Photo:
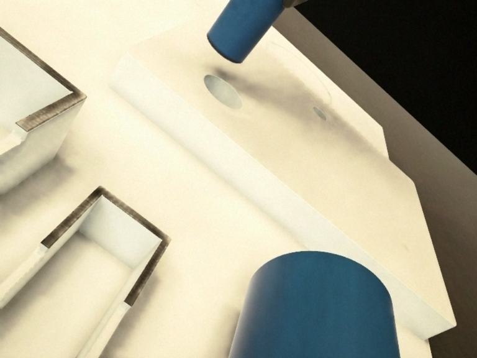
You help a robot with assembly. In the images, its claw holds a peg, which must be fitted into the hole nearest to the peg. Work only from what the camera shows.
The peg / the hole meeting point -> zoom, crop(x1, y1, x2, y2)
crop(120, 0, 300, 180)
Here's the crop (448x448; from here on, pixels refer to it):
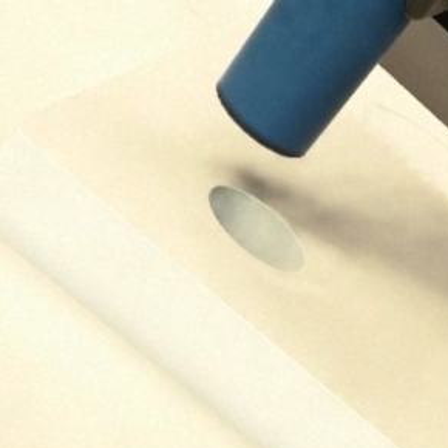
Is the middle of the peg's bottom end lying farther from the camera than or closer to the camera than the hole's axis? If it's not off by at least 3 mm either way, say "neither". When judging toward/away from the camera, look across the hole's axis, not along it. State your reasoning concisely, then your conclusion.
Lower end at [260, 120], hole at [258, 227]
Gap along the axis ≈ 11.0 mm
Pushed straight in, it lands at [217, 178]
Its miss has a component of 11.5 px farther from the camera
Scale that way ≈ 2.71 px/mm
Offset = 11.5 / 2.71 = 4.2 mm
Answer: Farther
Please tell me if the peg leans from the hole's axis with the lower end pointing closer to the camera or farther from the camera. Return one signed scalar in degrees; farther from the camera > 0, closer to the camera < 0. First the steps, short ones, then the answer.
Lower end at [260, 120]
10 mm back along its center line: [302, 64]
If it were straight, that would be at [302, 64]
The difference has a component of 0.3 px closer to the camera
At about 1.99 px/mm, that's 0.3 / 1.99 = 0.2 mm
Its rear end leans asin(0.2 / 10) = 1° that way, so its lower end points farther from the camera
Answer: 1
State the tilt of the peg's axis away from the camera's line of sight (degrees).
70°
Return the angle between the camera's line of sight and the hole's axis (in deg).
66°
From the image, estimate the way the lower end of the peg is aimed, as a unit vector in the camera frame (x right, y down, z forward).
[-0.60, 0.59, 0.54]
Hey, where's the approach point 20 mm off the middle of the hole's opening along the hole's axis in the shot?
[343, 121]
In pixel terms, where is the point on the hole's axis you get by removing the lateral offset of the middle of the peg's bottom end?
[303, 171]
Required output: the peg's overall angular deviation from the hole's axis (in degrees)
1°
